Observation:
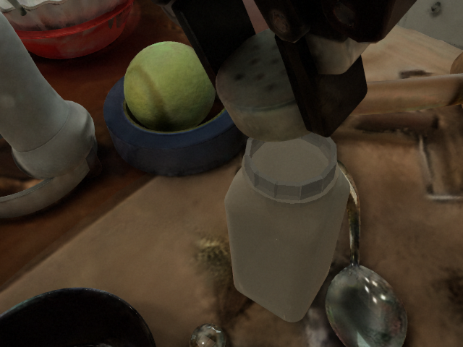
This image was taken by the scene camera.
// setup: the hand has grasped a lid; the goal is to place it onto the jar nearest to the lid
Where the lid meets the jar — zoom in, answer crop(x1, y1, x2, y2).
crop(180, 0, 400, 220)
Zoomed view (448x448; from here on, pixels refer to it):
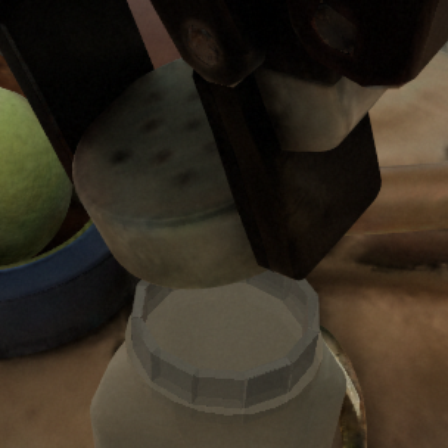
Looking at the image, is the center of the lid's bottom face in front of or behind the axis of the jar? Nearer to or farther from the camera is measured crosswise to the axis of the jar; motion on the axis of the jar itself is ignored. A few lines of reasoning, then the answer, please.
Lower end at (220, 199), jar at (225, 306)
Gap along the axis ≈ 24.7 mm
Pushed straight on, it lands at (214, 301)
Its miss has a component of 4.3 px away from the viewer
Scale that way ≈ 3.84 px/mm
Offset = 4.3 / 3.84 = 1.1 mm
=> Behind
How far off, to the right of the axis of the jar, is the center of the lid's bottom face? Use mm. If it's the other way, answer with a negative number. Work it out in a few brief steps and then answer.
Lower end at (220, 199), jar at (225, 306)
Gap along the axis ≈ 24.7 mm
Pushed straight on, it lands at (214, 301)
Its miss has a component of 11.0 px to the left
Scale that way ≈ 5.37 px/mm
Offset = 11.0 / 5.37 = 2.0 mm
=> -2.0
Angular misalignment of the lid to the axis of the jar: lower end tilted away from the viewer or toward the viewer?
Away
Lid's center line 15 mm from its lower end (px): (192, 132)
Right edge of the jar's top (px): (321, 312)
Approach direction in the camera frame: [0.05, 0.65, 0.76]
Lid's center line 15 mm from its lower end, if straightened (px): (225, 123)
